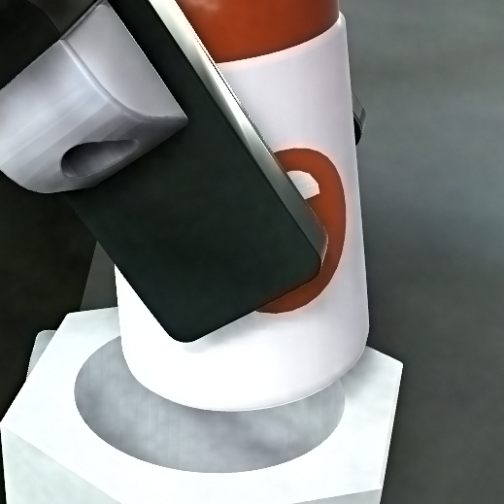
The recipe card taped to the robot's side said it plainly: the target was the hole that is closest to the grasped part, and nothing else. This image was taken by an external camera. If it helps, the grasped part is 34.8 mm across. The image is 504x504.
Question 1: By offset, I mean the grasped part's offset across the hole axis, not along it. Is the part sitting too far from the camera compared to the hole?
Yes
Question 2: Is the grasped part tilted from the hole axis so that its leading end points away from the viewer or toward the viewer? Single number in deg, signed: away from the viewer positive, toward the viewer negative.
-1
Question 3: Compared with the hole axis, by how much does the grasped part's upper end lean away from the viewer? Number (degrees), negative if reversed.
+1
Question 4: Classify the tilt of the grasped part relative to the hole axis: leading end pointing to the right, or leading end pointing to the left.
right
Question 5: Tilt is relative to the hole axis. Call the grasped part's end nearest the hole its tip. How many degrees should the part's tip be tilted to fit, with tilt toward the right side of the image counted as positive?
-8°
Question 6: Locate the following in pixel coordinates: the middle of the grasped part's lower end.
(245, 352)
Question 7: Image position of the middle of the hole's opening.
(208, 389)
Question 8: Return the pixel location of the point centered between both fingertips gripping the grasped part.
(283, 229)
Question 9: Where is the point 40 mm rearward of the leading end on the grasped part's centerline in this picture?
(222, 72)
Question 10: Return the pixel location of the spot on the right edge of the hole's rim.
(345, 398)
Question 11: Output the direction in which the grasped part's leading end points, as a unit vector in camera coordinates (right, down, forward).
[0.14, 0.79, 0.60]
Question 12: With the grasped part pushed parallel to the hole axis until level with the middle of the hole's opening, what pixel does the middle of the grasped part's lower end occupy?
(242, 388)
